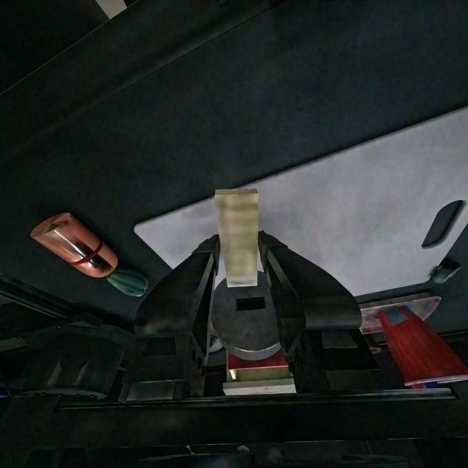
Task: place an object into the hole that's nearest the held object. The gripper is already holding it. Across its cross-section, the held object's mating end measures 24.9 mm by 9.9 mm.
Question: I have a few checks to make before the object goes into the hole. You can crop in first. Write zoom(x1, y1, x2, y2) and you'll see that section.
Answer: zoom(170, 180, 350, 360)
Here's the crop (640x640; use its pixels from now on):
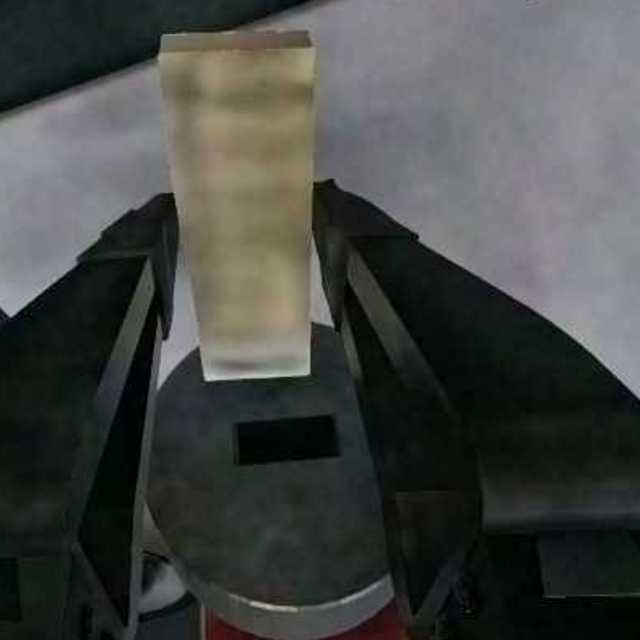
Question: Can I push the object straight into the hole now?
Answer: No. Swing the object's tail end 11 deg toward the camera, pivoting on its leading end. Move the object 6.6 mm right and 5.0 mm toward the camera. Then slide it straight in.
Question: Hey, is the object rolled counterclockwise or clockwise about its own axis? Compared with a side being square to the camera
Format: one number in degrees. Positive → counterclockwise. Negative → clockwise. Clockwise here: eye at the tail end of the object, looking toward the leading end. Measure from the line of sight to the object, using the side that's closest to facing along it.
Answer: 0
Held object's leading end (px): [256, 363]
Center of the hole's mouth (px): [286, 439]
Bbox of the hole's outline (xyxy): [235, 415, 339, 464]
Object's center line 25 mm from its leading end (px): [251, 281]
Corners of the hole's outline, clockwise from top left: [235, 423], [332, 415], [339, 455], [238, 464]
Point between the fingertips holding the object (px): [244, 194]
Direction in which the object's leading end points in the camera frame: [0.07, 0.86, 0.51]
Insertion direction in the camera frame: [0.07, 0.74, 0.67]
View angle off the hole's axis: 26 deg
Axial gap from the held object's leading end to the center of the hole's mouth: 28.1 mm
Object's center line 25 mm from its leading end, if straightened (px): [251, 297]
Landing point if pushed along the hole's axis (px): [260, 421]
